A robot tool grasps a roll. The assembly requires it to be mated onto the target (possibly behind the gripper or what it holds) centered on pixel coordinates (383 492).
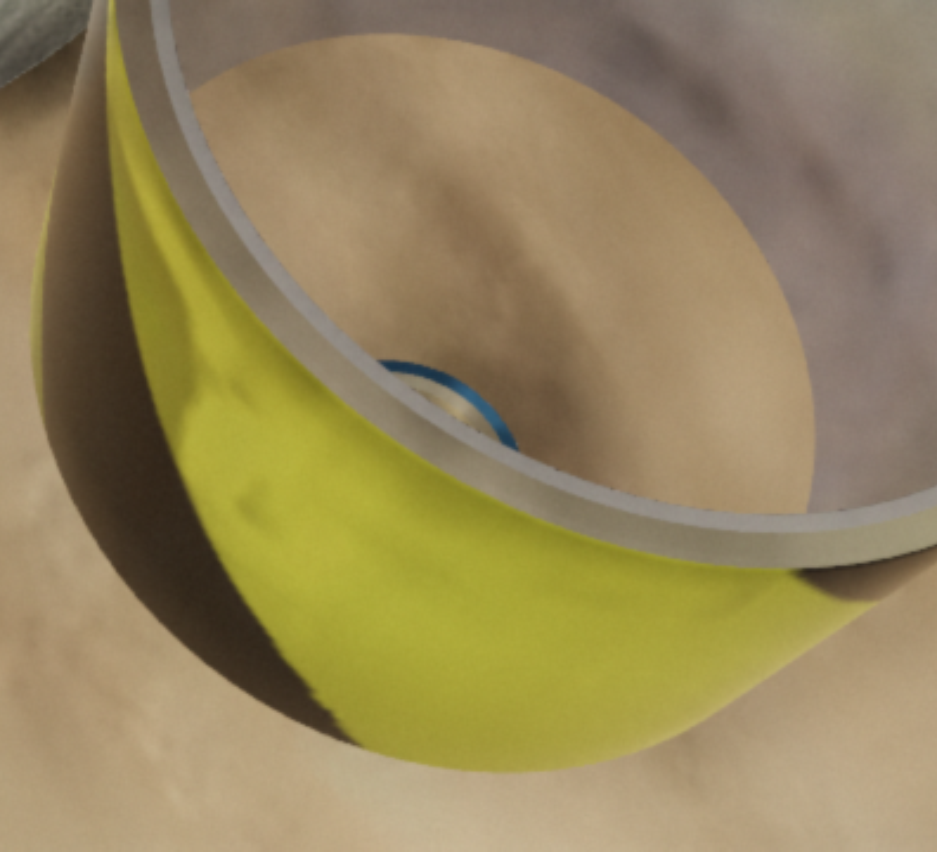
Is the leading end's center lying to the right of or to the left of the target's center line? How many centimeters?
Right, 0.74 cm
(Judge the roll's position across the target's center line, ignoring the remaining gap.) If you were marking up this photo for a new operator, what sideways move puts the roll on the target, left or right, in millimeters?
Left, 7.4 mm
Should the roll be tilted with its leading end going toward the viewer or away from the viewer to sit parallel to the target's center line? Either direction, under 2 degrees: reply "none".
Away
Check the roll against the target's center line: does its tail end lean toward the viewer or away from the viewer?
Away
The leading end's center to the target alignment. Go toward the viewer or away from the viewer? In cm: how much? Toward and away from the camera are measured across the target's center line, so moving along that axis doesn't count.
Toward, 0.36 cm
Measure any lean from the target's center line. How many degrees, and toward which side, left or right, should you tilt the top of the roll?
15 degrees, left
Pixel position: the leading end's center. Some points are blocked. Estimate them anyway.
(461, 353)
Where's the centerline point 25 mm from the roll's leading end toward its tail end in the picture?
(548, 225)
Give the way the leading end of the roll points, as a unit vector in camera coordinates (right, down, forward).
[-0.27, 0.42, 0.87]
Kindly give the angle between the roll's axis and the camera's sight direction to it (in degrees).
33 degrees
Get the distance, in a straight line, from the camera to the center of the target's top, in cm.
21.9 cm
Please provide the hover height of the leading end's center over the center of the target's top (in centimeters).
3.72 cm
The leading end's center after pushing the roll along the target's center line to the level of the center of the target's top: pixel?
(447, 469)
